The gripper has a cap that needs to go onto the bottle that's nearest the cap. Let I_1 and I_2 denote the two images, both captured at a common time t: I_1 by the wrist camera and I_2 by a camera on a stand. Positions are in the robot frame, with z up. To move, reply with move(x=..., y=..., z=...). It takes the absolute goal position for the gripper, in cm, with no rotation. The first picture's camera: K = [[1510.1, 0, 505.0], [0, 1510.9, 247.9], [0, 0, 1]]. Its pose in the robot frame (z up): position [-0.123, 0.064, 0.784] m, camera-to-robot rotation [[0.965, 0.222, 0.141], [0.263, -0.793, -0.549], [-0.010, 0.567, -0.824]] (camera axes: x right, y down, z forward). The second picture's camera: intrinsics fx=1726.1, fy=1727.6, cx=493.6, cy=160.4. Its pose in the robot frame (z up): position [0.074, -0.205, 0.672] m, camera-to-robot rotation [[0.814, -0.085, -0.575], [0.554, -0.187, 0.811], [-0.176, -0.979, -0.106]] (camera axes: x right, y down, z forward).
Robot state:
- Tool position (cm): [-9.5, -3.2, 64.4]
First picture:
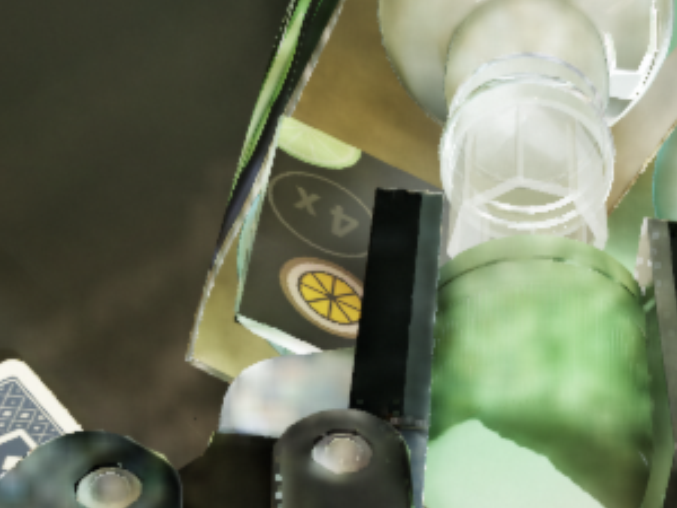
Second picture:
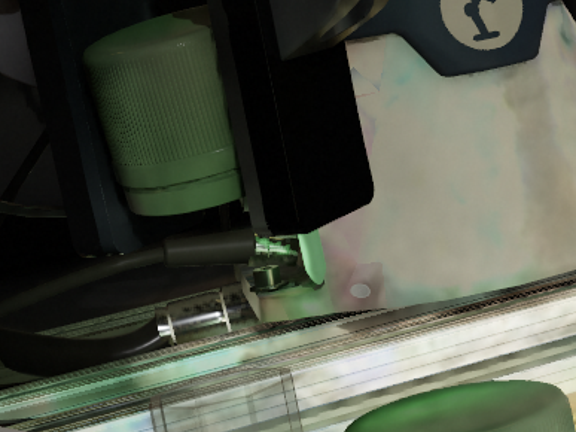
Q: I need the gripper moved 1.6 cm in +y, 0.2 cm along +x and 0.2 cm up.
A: move(x=-9.3, y=-1.6, z=64.6)
